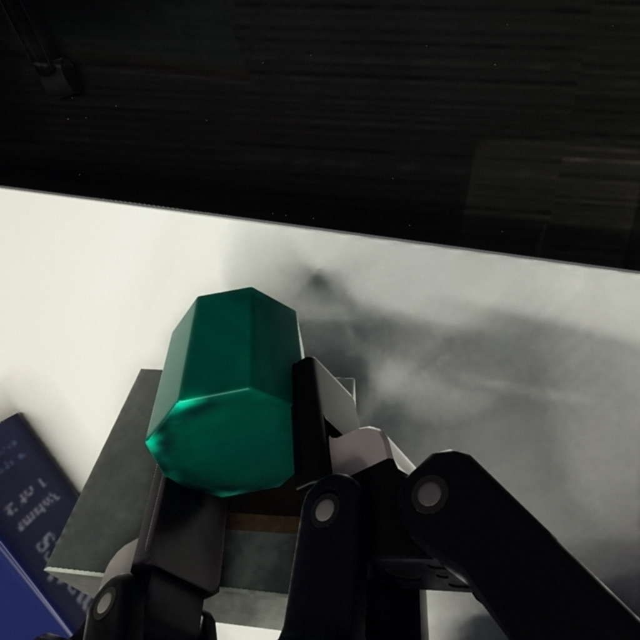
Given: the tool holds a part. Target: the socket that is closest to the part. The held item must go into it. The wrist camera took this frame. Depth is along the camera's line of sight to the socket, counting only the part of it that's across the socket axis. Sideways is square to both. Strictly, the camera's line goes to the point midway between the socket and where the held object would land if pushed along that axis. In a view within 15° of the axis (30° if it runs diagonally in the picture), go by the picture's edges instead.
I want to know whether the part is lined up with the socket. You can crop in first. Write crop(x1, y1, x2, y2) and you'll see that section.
crop(70, 330, 380, 640)
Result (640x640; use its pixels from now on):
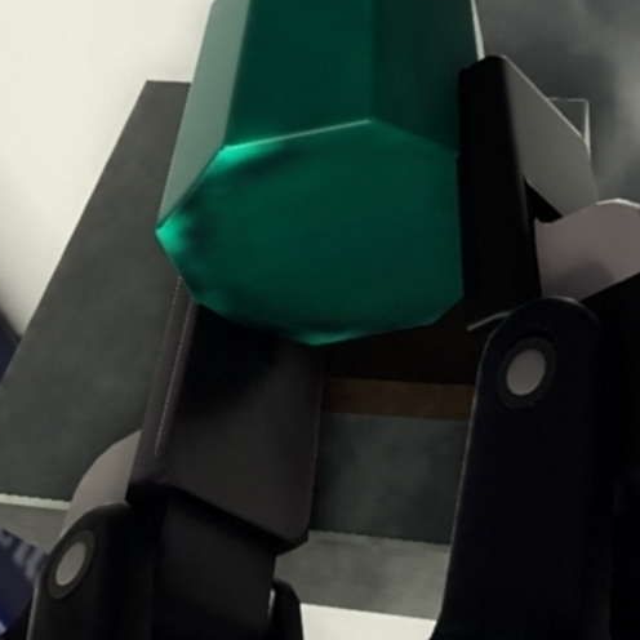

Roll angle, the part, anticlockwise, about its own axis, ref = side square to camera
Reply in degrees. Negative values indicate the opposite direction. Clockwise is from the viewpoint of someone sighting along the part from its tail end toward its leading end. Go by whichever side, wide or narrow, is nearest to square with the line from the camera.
-16.0

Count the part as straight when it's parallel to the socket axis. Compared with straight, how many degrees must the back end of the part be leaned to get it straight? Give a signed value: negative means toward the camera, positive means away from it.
-7.3°

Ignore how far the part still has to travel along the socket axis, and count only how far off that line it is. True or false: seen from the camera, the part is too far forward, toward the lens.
True

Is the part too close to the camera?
Yes.

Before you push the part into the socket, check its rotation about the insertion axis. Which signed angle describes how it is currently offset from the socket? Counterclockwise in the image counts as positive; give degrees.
+13.6°

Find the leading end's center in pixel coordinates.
(375, 209)

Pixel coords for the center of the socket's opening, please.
(395, 243)

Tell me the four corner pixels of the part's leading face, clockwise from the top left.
(319, 118), (433, 99), (446, 324), (302, 349)

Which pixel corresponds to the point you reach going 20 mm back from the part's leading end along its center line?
(341, 115)

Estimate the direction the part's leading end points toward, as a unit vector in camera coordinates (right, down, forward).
[0.13, 0.77, 0.63]

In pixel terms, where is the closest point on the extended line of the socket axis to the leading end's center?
(379, 197)

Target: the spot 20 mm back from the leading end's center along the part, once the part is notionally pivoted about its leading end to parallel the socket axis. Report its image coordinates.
(346, 129)

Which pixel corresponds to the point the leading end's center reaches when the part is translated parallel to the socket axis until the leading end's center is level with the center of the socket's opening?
(392, 255)
